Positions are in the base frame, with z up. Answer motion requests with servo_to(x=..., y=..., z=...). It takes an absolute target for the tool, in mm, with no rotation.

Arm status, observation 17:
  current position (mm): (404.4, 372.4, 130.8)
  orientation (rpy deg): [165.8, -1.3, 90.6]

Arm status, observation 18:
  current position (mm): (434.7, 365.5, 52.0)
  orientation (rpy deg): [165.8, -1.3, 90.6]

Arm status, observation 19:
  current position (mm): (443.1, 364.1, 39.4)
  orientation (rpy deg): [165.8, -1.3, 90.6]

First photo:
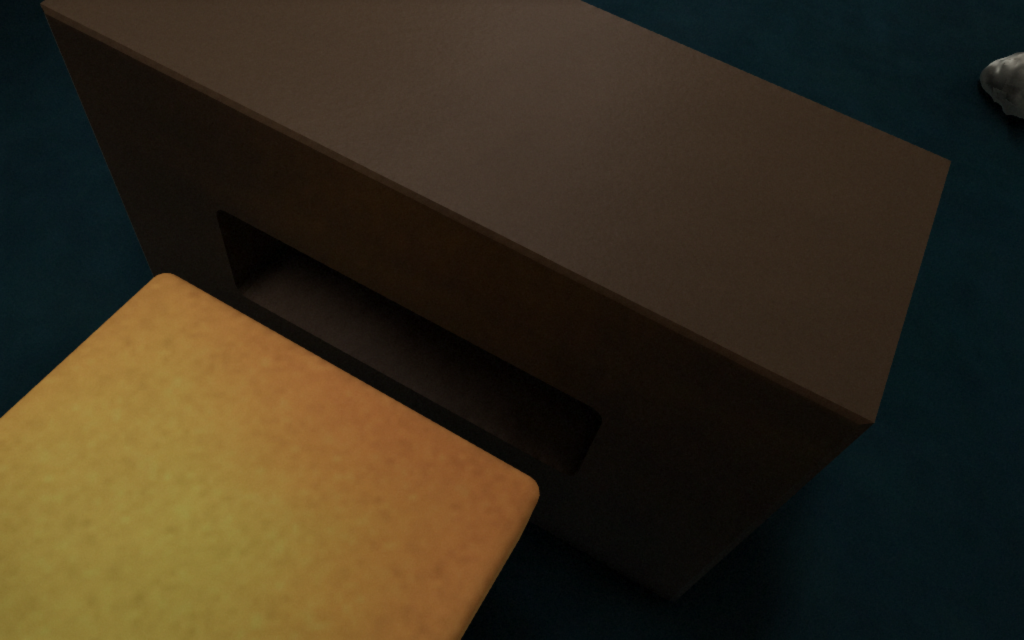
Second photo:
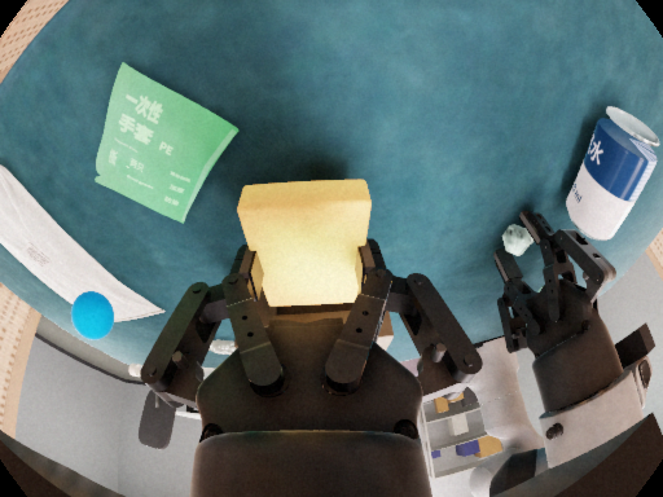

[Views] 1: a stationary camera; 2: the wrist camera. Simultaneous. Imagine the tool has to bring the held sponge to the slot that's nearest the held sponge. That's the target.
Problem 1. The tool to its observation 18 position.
servo_to(x=434.7, y=365.5, z=52.0)
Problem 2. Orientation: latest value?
[165.8, -1.3, 90.6]
